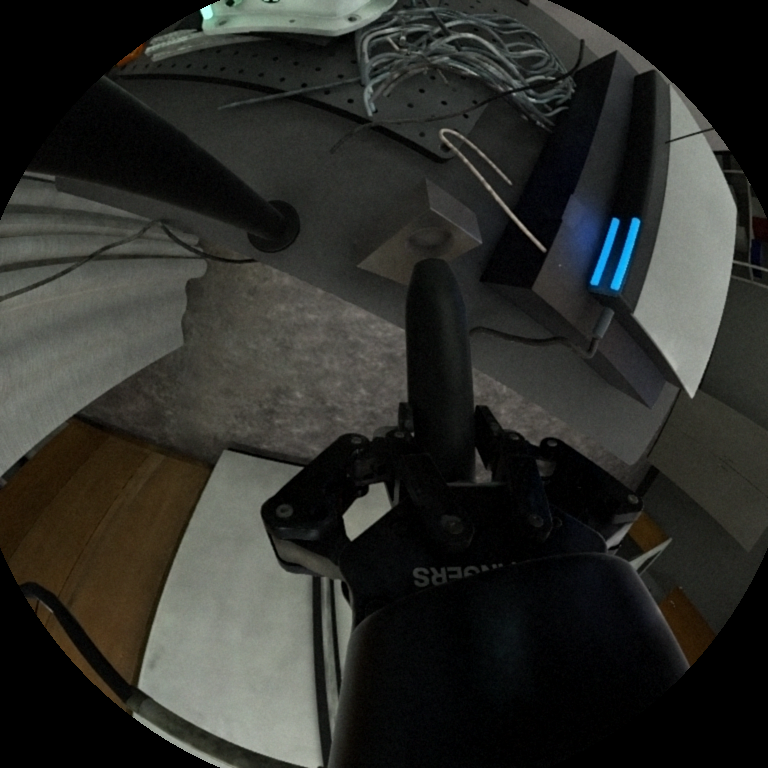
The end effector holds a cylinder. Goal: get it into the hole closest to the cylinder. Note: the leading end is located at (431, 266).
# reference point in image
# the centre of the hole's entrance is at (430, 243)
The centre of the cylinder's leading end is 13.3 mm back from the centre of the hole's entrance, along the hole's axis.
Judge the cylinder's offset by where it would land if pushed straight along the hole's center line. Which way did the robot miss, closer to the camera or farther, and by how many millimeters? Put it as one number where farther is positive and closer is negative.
+7.5 mm
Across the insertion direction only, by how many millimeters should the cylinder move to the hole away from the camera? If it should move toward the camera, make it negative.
-7.5 mm
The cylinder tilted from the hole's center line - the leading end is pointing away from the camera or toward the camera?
toward
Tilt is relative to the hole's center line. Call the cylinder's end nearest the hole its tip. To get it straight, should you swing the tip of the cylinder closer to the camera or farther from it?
farther
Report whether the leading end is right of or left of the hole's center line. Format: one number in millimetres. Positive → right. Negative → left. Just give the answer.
-0.9
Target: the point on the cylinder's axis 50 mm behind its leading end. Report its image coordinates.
(437, 338)
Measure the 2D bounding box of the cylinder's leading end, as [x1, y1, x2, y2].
[412, 256, 450, 274]
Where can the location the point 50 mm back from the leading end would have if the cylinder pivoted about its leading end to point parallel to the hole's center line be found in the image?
(437, 336)
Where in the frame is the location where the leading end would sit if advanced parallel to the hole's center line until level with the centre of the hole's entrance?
(429, 250)
